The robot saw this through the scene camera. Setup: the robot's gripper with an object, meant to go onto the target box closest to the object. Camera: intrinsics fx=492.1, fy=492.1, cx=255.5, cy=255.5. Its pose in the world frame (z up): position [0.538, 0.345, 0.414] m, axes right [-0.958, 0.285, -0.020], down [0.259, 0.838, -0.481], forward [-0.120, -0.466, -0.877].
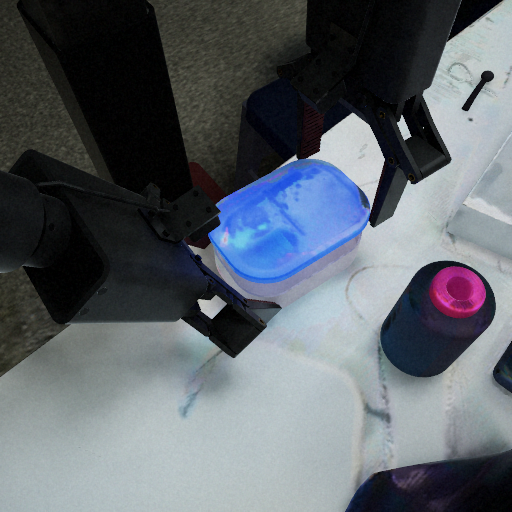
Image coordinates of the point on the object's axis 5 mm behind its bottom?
[288, 214]

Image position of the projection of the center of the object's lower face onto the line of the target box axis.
[288, 218]

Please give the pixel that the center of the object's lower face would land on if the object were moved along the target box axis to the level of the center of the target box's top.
[287, 233]

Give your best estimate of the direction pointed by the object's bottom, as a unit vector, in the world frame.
[-0.01, 0.09, -1.00]

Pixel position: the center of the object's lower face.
[288, 218]

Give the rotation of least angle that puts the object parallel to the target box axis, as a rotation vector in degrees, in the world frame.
[-5, -1, 0]

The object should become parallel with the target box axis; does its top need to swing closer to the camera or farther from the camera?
closer

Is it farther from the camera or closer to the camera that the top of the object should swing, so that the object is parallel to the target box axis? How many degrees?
5° closer

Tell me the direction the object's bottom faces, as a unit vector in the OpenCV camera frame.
[0.06, 0.55, 0.83]

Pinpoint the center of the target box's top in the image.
[287, 234]

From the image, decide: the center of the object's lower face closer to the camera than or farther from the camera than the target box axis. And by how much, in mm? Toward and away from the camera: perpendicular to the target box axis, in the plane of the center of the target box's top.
0.8 mm farther

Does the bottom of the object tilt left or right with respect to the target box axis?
right

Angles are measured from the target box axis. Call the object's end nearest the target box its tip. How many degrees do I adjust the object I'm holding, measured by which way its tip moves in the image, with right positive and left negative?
-3°

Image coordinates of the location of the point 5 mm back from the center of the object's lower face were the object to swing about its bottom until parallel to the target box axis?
[288, 214]
